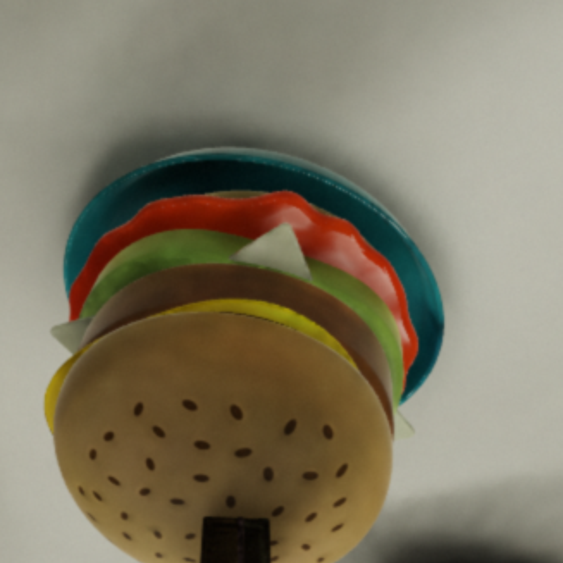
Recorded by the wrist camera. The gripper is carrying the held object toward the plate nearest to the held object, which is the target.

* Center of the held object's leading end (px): (251, 317)
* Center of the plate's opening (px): (247, 323)
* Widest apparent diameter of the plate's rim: 376 px
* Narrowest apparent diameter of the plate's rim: 261 px
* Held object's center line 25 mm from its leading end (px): (239, 386)
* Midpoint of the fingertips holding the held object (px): (232, 553)
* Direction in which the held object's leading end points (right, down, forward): [0.10, -0.64, 0.76]
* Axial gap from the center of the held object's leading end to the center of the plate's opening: 7.4 mm
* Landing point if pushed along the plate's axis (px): (257, 296)
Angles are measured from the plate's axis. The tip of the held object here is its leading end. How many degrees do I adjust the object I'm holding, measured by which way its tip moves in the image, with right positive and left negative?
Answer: 3.3°
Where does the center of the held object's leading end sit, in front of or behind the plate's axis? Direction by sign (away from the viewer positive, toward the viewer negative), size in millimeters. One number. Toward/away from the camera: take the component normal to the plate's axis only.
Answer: -10.2
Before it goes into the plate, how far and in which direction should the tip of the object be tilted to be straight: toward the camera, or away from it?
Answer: 9.2° toward the camera
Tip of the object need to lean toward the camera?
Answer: Yes
